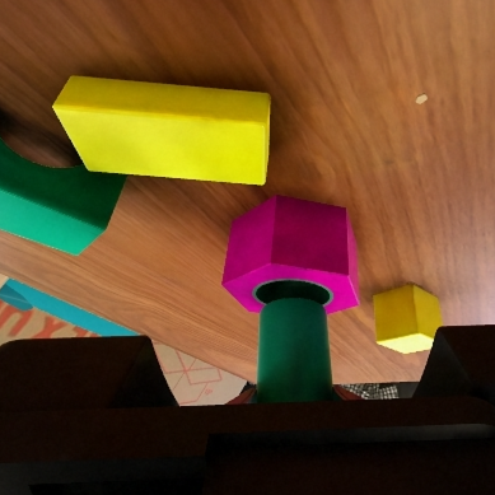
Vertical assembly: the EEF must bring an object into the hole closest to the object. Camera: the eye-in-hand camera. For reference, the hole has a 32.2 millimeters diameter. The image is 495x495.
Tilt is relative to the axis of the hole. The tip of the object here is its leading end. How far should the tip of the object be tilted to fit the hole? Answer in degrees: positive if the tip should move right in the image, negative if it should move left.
+3°
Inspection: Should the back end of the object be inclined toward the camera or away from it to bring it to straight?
The back end should be inclined 6° away from the camera.
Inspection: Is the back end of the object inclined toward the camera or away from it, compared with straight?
The back end is inclined 6° toward the camera.
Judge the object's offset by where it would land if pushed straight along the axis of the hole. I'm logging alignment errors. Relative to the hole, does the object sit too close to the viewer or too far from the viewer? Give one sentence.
It sits too far from the viewer.
